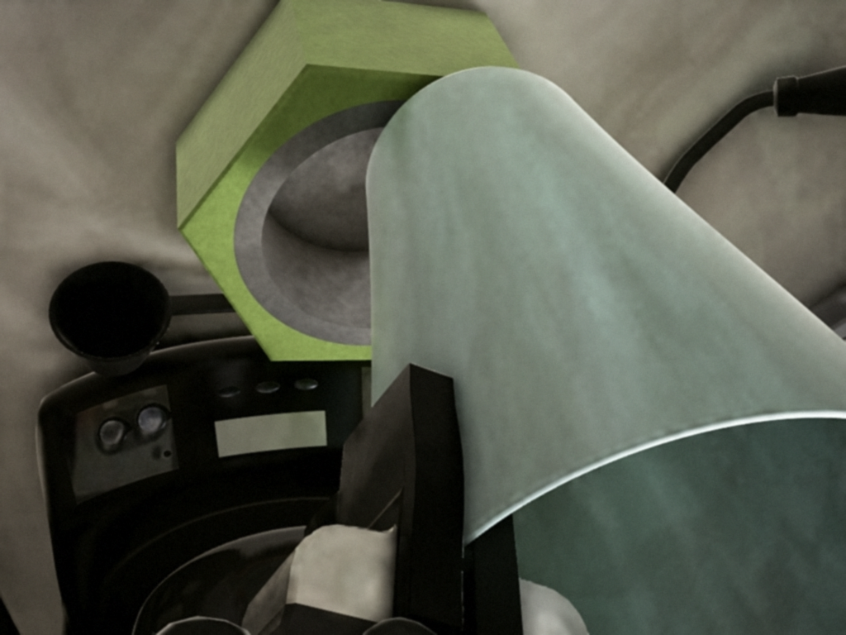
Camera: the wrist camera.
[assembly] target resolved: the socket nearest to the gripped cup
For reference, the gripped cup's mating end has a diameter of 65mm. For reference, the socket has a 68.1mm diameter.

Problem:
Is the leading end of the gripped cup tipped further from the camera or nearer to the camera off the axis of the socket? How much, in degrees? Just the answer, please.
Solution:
Further, 3°
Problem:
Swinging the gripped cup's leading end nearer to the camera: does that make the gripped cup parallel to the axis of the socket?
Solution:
Yes
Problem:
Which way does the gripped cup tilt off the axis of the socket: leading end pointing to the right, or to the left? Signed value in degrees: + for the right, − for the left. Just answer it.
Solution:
1
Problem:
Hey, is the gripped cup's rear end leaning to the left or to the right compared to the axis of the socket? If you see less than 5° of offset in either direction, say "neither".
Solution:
neither
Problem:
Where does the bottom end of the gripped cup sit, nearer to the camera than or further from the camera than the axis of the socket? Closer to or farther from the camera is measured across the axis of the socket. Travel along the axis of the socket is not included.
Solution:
Nearer
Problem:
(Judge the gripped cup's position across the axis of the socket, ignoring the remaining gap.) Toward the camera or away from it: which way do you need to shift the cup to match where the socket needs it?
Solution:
Away
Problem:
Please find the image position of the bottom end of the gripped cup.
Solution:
(477,169)
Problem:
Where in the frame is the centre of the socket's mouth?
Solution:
(388,237)
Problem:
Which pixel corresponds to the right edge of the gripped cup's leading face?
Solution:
(582,129)
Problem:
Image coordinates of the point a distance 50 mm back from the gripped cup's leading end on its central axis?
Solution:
(531,290)
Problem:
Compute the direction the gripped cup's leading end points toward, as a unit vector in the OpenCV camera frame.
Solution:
[-0.18, -0.64, 0.75]
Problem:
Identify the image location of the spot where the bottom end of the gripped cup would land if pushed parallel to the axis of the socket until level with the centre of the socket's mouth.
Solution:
(472,158)
